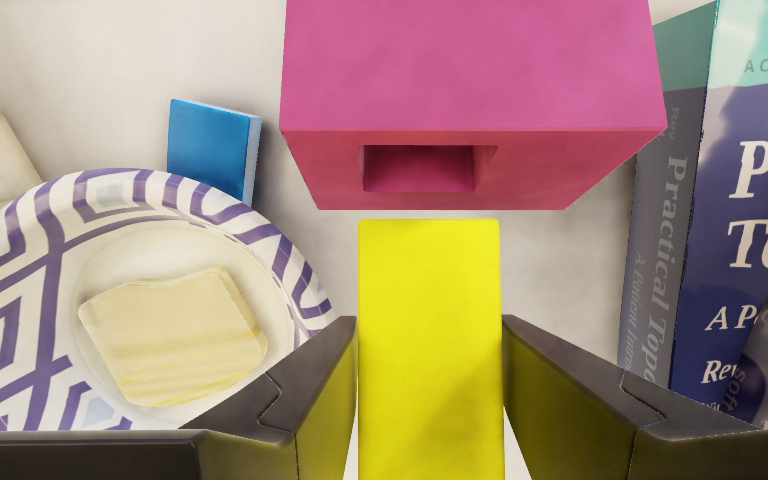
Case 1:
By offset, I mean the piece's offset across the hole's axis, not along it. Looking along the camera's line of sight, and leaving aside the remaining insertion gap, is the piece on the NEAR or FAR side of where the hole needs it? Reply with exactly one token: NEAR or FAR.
NEAR
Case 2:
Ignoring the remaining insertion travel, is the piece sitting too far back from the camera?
No.
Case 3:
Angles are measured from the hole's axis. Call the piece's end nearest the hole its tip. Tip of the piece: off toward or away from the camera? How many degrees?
Toward, 9.9°
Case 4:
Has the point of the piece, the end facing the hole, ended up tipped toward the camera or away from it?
Toward the camera
